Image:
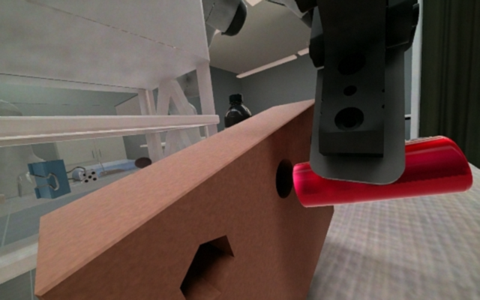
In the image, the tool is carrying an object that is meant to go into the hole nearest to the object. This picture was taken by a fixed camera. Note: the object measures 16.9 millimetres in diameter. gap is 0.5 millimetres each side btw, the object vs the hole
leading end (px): (301, 184)
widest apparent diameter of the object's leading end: 44 px
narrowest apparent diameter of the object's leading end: 13 px
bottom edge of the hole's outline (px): (283, 198)
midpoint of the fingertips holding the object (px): (356, 161)
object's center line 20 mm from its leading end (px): (360, 176)
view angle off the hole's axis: 65°
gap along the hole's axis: 0.0086 m
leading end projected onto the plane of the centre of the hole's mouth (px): (281, 182)
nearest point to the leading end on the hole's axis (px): (304, 180)

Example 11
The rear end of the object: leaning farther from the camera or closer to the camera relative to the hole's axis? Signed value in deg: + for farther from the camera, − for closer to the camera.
2

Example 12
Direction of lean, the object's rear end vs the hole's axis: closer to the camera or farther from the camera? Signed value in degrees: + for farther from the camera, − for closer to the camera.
2

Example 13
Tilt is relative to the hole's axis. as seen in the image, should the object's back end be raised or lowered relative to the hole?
it should be lowered.

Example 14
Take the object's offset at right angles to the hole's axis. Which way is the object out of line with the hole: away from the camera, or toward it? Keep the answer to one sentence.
It is out of line toward the camera.

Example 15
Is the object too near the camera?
Yes

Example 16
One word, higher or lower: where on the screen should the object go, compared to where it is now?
higher

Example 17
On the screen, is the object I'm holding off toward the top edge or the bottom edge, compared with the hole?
bottom
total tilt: 16°
